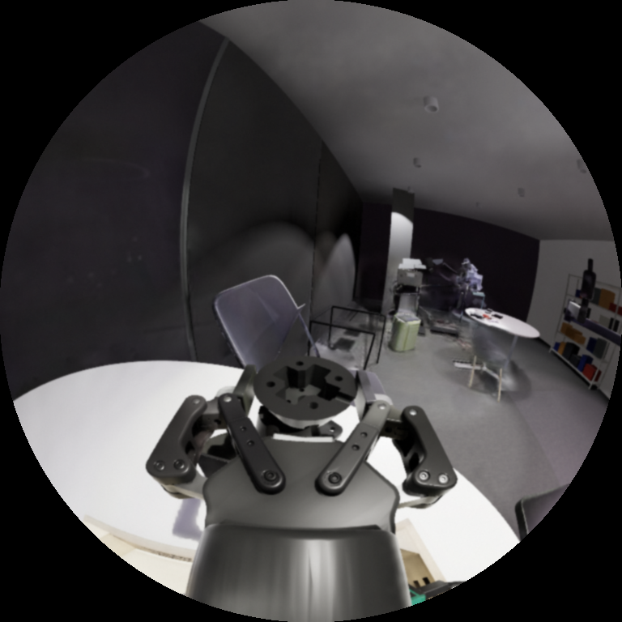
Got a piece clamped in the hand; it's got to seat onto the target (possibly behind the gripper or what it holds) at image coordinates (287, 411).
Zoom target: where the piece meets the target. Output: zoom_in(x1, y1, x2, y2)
zoom_in(220, 310, 400, 490)
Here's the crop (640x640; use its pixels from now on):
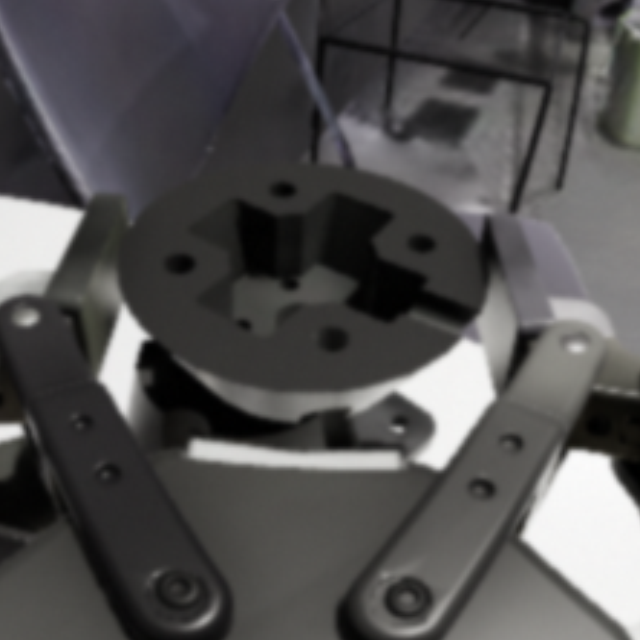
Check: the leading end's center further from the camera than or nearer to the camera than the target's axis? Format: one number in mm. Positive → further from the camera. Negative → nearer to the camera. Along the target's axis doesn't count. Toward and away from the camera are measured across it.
-4
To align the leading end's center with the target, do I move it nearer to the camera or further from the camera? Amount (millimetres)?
4 mm further
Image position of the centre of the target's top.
[239, 361]
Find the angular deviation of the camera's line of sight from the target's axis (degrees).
45.7
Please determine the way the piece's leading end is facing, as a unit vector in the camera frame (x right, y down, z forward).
[-0.05, 0.95, 0.32]
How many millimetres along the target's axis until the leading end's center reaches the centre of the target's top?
10 mm
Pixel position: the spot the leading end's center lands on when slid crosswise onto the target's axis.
[239, 329]
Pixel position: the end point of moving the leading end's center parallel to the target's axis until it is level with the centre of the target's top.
[297, 374]
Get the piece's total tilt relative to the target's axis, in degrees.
1.3
